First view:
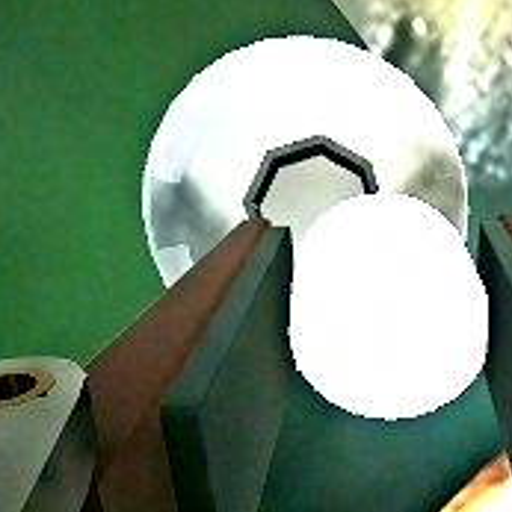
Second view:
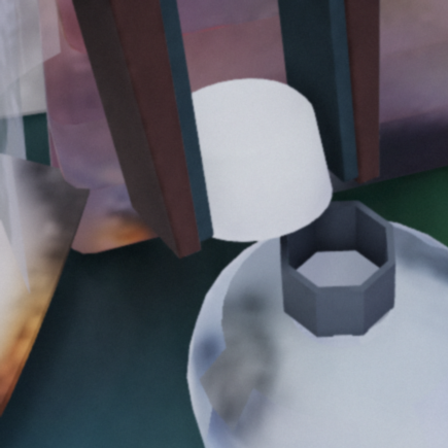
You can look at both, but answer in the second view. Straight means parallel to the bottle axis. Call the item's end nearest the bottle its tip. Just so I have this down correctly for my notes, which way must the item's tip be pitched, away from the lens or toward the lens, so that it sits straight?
Away
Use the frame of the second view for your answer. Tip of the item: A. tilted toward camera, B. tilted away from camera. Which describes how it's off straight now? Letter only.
A
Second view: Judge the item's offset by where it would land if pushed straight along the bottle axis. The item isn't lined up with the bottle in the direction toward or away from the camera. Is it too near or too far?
Too far
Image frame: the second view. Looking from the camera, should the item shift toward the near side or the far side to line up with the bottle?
Near side
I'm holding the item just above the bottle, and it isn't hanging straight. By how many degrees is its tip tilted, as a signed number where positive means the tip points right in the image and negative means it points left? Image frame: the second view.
5°
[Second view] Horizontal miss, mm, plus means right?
-15 mm
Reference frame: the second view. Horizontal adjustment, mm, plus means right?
15 mm
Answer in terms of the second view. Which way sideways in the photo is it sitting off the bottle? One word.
left
